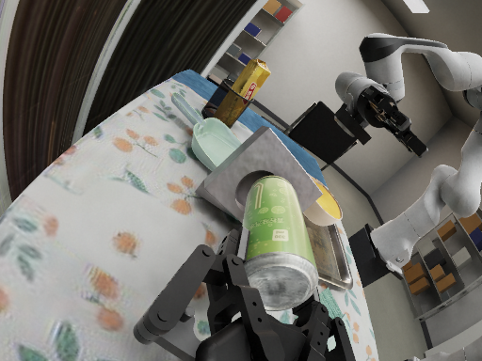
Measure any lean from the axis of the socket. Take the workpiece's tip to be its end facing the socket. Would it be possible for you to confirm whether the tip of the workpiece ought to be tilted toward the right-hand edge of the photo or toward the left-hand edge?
It ought to be tilted toward the left-hand edge.
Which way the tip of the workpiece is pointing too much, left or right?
It points too much to the right.
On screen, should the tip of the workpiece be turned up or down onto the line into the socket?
down
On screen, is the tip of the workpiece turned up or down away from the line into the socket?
up
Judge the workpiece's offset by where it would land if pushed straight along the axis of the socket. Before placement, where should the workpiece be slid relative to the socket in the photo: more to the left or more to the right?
It should be slid more to the left.
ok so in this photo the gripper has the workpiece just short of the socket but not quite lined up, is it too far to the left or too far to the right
too far to the right
